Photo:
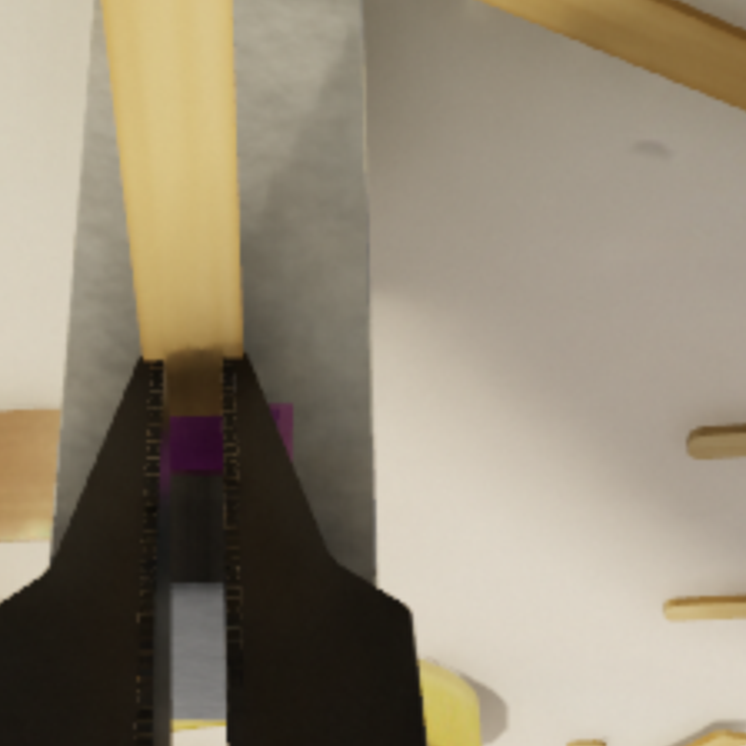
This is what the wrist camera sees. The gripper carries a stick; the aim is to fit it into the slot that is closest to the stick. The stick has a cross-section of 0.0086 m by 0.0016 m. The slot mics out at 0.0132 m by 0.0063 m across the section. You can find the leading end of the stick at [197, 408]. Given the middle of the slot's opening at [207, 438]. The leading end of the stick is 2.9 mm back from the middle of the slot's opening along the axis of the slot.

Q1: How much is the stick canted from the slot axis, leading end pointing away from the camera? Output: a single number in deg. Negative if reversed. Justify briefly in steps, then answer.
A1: If it were straight, the stick would be seen about 29° from end-on
It's seen about 33° from end-on
Its tail end leans 33 - 29 = 4° further from the camera, so its leading end points nearer to the camera
Answer: -4
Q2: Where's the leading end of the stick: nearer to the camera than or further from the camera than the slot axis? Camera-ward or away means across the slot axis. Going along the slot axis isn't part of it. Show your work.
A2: Leading end at [197, 408], slot at [207, 438]
Gap along the axis ≈ 2.9 mm
Pushed straight in, it lands at [198, 423]
Its miss has a component of 15.6 px further from the camera
Scale that way ≈ 9.61 px/mm
Offset = 15.6 / 9.61 = 1.6 mm
Answer: further
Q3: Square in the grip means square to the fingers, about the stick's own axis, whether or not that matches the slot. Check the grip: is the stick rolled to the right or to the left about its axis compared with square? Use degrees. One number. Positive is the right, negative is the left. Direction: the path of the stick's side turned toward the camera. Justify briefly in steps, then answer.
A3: Across its leading end, its midline runs from [153, 409] to [241, 407]
Square in the fingers, that would run from [153, 410] to [241, 407]
So it's rolled about 0°
Answer: 0
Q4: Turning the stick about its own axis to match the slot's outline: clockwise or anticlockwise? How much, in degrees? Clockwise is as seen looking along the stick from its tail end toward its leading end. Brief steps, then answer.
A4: Across its leading end, its midline runs from [153, 409] to [241, 407]
Matched to the slot, that would run from [153, 408] to [241, 408]
So it's rolled about 2° anticlockwise
Answer: 2° clockwise
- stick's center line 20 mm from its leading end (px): [187, 273]
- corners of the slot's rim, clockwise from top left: [136, 408], [279, 409], [279, 470], [133, 468]
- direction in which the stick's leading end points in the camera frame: [0.02, 0.57, 0.82]
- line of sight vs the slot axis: 28°
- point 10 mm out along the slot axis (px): [203, 385]
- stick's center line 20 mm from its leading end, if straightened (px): [188, 289]
